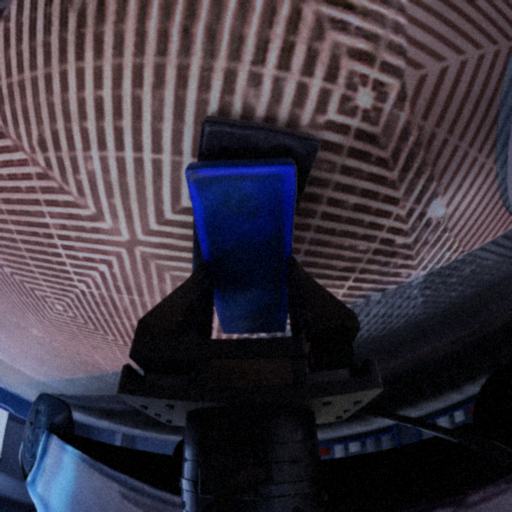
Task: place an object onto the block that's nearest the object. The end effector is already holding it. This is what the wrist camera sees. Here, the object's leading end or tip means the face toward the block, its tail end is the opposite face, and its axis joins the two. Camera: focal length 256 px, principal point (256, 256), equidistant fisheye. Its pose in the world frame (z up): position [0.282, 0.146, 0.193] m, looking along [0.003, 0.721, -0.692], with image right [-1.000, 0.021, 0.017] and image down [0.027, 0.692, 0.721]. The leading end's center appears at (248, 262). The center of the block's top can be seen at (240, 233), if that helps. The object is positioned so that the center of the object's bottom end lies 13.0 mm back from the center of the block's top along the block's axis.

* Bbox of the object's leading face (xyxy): [187, 155, 293, 324]
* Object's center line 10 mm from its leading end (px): (248, 272)
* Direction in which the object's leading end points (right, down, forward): [-0.02, -0.65, 0.76]
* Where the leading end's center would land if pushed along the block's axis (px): (248, 248)
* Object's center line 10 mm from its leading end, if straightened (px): (248, 273)
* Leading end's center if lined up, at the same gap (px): (240, 247)
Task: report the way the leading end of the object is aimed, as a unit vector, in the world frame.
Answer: [0.00, 0.09, -1.00]
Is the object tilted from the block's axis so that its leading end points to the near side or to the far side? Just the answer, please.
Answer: Far side
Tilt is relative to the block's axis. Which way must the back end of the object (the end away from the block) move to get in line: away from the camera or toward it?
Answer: Away from the camera
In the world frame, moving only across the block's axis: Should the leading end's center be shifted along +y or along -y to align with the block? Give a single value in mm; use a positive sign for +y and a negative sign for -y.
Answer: -14.2
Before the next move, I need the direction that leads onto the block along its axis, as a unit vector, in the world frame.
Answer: [0.00, 0.00, -1.00]
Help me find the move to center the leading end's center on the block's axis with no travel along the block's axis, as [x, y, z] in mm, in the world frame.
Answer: [4.9, -14.2, 0.0]
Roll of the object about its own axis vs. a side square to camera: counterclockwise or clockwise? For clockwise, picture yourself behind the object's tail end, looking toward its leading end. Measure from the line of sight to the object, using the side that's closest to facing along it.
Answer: Counterclockwise
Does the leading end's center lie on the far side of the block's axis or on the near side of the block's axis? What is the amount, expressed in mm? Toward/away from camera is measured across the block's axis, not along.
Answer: 13.9 mm to the far side
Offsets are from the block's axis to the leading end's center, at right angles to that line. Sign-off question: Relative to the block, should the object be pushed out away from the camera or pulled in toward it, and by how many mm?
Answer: In toward the camera, 13.9 mm
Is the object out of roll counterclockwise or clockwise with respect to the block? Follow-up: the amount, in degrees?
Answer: 14° counterclockwise
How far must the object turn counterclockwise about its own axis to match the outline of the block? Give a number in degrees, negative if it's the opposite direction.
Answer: -14
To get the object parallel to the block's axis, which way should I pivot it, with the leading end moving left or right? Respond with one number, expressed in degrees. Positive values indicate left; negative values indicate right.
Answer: 0
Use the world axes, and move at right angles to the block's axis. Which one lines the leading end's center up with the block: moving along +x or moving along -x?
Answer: +x
